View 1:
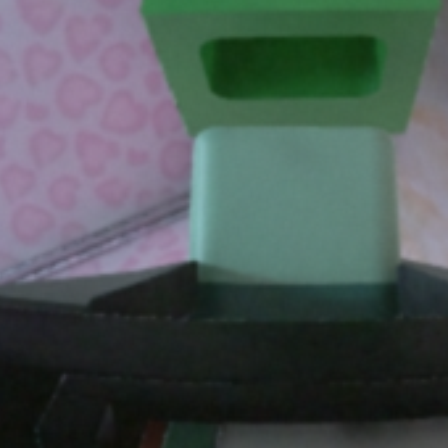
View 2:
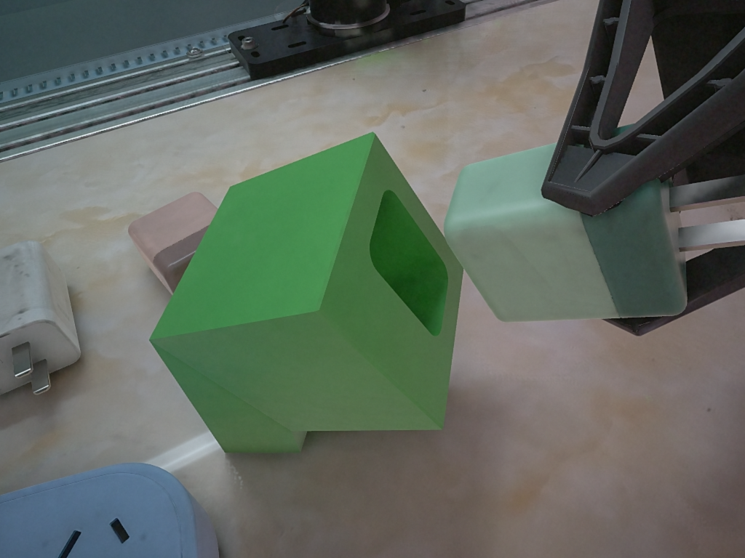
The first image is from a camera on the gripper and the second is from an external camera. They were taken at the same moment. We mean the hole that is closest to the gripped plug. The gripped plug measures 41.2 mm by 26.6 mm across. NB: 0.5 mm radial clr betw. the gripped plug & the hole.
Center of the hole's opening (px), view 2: (413, 265)

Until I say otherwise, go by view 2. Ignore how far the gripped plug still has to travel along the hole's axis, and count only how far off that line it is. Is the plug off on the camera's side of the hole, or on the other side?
the other side

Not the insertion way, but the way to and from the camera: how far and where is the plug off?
1.2 mm too far from the camera

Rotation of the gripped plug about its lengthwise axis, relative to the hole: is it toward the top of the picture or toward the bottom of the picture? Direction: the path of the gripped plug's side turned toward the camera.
Up

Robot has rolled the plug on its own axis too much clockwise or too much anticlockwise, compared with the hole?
clockwise
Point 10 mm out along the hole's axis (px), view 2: (445, 258)

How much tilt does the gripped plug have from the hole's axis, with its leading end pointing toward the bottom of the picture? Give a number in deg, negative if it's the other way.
-4

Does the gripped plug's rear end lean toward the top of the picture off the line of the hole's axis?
No
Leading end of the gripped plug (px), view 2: (479, 247)
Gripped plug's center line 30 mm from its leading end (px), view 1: (294, 283)
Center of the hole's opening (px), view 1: (293, 69)
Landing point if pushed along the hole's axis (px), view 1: (294, 66)
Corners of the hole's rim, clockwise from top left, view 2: (386, 181), (449, 271), (439, 343), (365, 257)

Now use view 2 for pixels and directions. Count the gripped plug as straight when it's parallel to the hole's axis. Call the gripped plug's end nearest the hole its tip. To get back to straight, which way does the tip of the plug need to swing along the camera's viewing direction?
Toward the camera

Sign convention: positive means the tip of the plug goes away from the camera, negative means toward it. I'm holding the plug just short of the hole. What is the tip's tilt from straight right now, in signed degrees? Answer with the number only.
5
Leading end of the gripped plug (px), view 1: (294, 144)
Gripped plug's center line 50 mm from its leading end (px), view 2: (698, 217)
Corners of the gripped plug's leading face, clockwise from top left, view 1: (194, 122), (395, 123), (378, 162), (210, 161)
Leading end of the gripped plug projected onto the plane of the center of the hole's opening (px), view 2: (414, 261)
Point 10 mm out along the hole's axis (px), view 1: (293, 107)

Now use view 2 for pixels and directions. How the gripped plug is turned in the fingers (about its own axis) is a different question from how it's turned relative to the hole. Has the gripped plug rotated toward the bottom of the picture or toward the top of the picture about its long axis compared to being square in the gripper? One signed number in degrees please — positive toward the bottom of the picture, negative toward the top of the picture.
0
